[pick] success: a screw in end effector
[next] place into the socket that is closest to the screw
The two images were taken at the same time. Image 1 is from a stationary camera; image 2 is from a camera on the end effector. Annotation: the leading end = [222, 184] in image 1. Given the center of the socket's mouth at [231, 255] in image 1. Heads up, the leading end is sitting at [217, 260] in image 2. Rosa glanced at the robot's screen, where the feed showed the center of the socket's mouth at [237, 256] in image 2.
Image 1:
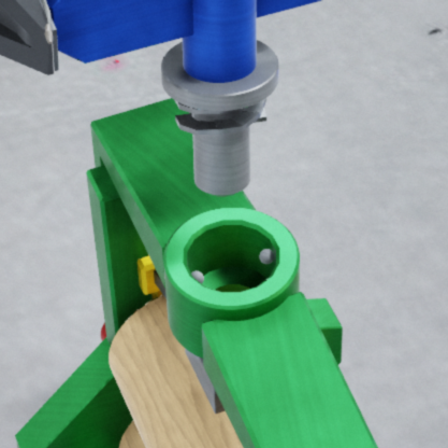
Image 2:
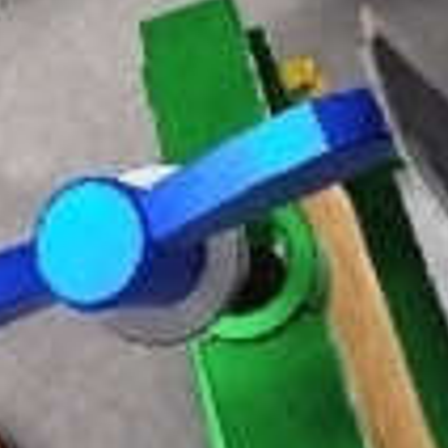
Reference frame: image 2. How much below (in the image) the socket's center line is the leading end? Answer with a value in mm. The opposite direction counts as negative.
+4.7

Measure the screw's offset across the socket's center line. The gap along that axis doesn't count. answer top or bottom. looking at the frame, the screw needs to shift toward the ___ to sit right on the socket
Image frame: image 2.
top

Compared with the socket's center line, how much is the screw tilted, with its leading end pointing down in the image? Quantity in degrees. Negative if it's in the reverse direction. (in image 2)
-10

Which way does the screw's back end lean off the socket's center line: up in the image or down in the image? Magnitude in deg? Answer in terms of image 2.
10 deg down

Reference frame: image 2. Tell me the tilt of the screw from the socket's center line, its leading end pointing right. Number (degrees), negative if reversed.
+2
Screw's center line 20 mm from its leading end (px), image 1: [220, 105]
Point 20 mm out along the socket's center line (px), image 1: [229, 193]
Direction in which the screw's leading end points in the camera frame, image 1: [0.04, 0.79, 0.62]
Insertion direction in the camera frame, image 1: [0.06, 0.66, 0.75]
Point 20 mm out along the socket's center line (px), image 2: [209, 229]
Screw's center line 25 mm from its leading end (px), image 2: [168, 253]
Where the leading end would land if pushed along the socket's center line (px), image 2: [242, 282]
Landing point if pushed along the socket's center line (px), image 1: [224, 240]

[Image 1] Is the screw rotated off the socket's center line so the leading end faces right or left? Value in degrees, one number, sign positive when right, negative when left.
-1
